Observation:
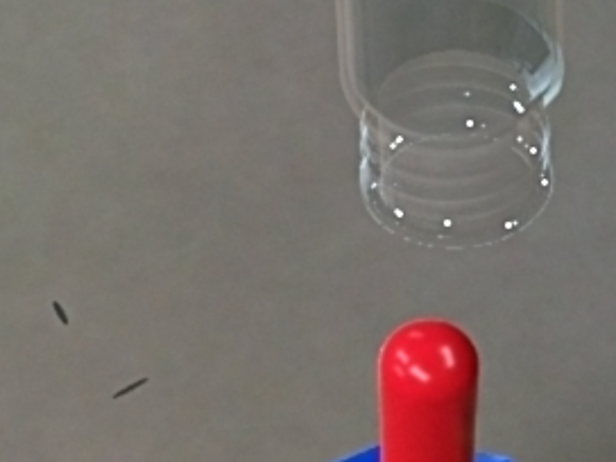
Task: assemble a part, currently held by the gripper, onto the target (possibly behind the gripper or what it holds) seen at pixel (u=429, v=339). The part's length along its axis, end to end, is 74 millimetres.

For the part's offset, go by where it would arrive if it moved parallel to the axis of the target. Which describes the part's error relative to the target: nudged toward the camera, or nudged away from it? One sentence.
It's nudged toward the camera.

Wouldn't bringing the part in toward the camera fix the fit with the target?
No

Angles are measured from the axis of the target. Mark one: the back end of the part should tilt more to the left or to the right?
right

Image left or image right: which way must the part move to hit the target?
Image left

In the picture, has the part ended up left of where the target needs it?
No

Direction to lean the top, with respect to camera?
Toward the camera.

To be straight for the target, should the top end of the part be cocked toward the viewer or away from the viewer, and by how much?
Toward the viewer, 6°
